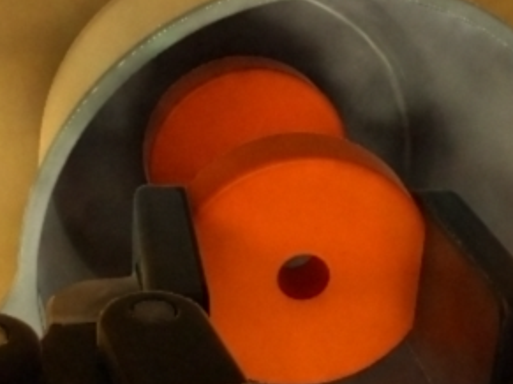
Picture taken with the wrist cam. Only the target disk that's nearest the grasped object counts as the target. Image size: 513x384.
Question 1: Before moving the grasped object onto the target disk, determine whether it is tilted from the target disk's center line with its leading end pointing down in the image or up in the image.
up
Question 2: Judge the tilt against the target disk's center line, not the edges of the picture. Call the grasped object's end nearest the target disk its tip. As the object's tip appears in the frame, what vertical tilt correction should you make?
Tip tilted down
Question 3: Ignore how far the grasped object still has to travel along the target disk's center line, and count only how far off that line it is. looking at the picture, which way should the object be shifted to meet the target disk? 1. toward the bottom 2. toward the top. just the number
1
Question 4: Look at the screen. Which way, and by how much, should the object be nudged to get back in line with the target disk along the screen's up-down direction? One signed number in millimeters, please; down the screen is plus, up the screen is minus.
+2.3 mm
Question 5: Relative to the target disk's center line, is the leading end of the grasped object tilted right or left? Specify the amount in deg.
4° right
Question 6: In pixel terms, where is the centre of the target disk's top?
(249, 165)
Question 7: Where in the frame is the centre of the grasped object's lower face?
(289, 244)
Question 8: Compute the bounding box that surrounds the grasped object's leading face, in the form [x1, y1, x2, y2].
[166, 129, 415, 350]
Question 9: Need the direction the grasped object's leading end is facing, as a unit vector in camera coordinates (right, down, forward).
[0.02, -0.37, 0.93]
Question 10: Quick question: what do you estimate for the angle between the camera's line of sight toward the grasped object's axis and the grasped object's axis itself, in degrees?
30
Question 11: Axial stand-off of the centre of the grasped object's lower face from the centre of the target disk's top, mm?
40.8 mm
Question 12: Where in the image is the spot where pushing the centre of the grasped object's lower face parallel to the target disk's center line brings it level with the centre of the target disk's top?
(233, 153)
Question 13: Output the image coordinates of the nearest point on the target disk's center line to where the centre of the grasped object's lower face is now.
(309, 258)
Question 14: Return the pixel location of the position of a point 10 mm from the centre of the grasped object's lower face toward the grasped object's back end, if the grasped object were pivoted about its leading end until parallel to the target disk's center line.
(307, 273)
